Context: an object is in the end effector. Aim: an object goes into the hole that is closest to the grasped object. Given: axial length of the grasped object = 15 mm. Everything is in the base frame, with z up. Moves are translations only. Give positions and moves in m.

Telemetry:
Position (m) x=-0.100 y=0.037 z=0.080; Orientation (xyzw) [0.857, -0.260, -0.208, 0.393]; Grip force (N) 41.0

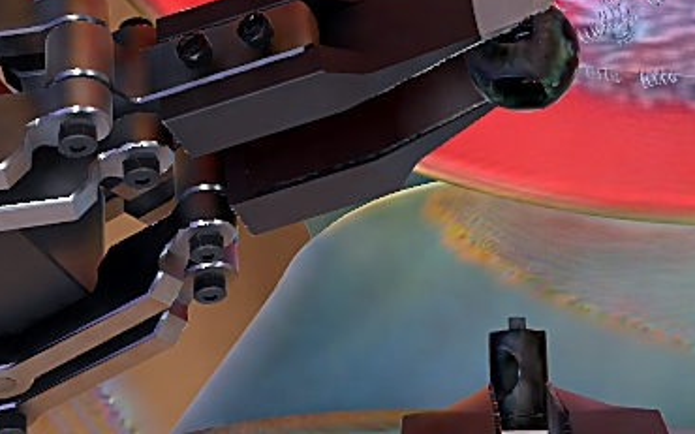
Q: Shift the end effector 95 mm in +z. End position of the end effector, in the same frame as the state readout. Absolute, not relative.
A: x=-0.100 y=0.037 z=0.175

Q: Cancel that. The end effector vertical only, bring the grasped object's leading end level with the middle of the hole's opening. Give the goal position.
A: x=-0.100 y=0.037 z=0.045
